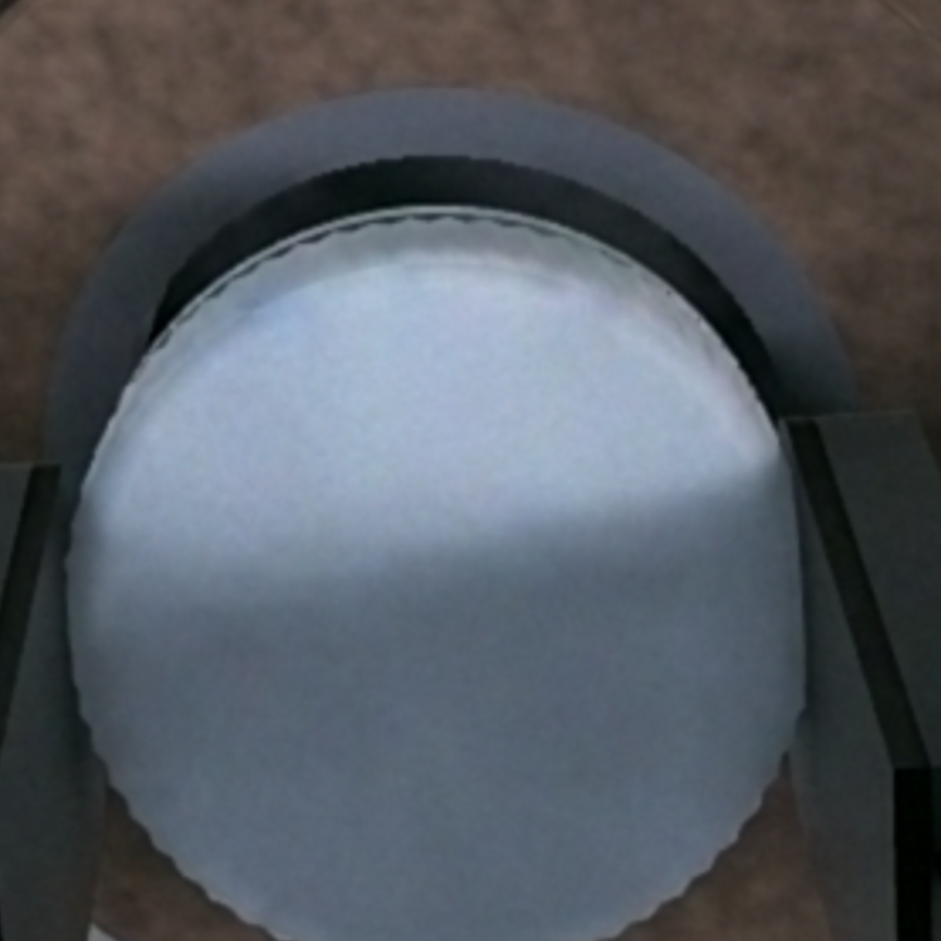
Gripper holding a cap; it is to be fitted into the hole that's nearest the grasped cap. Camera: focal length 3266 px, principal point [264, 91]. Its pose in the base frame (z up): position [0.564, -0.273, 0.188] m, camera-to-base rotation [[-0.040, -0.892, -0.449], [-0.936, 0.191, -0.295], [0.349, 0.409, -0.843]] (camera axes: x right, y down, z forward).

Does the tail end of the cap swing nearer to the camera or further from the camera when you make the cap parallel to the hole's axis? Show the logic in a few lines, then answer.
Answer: If it were straight, the cap would be seen about 25° from end-on
It's seen about 15° from end-on
Its tail end leans 25 - 15 = 10° nearer to the camera, so its leading end points further from the camera
So: Further
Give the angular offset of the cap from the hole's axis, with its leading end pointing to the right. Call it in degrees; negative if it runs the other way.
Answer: -5
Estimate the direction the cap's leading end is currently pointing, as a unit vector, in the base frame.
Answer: [-0.34, -0.36, -0.87]
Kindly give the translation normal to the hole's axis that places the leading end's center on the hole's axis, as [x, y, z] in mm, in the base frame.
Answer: [-0.1, 0.5, -0.3]
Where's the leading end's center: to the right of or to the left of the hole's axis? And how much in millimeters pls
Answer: 0.5 mm right
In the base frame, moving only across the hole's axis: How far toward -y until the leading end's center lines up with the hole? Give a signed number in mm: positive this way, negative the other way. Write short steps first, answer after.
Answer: Move to the right ≈ -0.5 mm, along [-0.27, -0.80, 0.53]
Move further from the camera ≈ 0.2 mm, along [-0.94, 0.33, 0.02]
y: -0.5 × -0.8 + 0.2 × 0.33 = 0.5 mm
So: -0.5
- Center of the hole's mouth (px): [451, 490]
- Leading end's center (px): [439, 554]
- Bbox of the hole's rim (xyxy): [110, 155, 801, 808]
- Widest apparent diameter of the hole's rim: 701 px
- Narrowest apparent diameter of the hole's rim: 642 px
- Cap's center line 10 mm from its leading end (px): [440, 604]
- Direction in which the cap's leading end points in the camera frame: [0.05, -0.12, 0.99]
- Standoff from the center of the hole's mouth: 9.0 mm
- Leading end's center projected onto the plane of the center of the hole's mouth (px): [460, 490]
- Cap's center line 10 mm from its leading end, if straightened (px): [414, 633]
